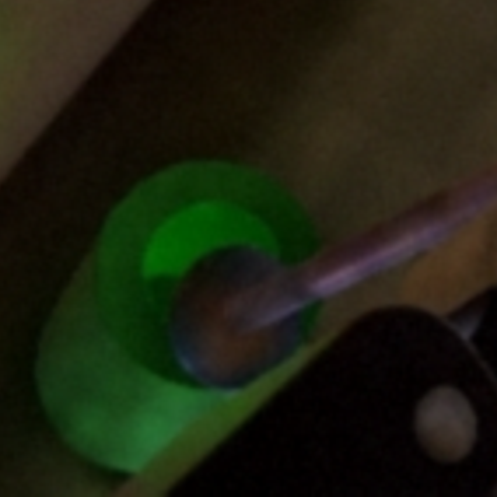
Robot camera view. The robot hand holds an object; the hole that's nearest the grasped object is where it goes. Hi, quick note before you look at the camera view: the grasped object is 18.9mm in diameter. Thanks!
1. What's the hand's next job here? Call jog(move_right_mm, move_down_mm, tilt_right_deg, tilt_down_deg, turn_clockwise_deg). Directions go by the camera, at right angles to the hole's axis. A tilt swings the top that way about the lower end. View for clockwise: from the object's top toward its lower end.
jog(-2.9, -7.7, -8, -6, 0)
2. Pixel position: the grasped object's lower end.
[233, 317]
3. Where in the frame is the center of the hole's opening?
[214, 270]
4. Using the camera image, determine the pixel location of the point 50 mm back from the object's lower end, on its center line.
[409, 230]
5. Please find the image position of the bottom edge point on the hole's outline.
[201, 341]
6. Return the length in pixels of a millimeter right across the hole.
7.0
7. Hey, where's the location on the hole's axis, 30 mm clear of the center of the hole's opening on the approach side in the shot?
[279, 186]
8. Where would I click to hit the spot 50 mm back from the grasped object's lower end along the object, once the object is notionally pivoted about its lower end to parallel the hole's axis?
[357, 170]
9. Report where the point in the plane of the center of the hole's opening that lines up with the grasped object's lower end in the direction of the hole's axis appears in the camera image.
[225, 328]
